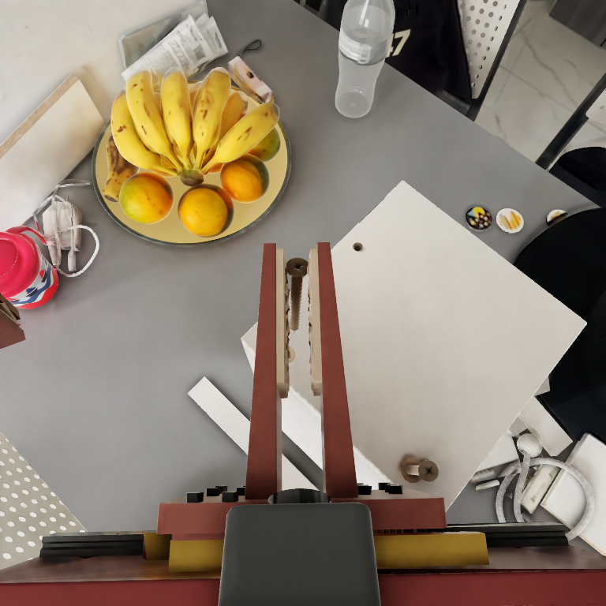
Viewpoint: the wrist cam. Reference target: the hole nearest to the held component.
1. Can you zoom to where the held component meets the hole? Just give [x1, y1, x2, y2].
[240, 260, 350, 370]
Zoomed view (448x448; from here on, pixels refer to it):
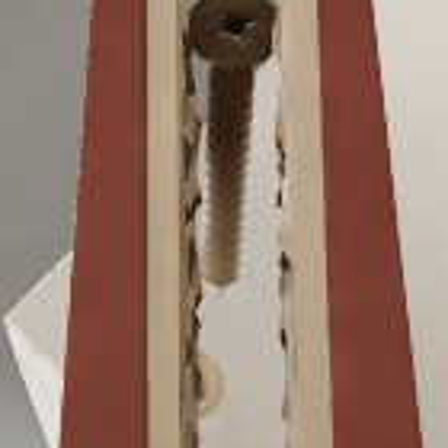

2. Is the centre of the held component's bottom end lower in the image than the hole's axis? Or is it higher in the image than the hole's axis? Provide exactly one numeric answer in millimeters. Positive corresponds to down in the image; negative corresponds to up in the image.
0

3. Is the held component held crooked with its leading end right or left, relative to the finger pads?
Left

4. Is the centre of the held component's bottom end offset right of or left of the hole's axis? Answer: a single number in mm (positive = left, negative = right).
-3

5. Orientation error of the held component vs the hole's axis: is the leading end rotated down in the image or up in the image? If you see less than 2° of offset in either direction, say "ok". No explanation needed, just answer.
Down

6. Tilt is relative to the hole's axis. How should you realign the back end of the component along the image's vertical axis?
Tilt it down
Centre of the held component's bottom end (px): (219, 299)
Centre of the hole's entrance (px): (189, 384)
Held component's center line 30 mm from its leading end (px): (231, 83)
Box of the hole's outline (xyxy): [158, 355, 219, 414]
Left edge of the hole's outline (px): (158, 384)
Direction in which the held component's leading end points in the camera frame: [-0.05, 0.59, 0.80]

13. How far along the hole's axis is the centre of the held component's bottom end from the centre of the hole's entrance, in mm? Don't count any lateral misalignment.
Can't tell exactly from nearly end-on: roughly 20 to 40 mm. A side view would help.
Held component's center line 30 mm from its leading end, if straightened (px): (224, 189)
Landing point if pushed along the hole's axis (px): (215, 388)
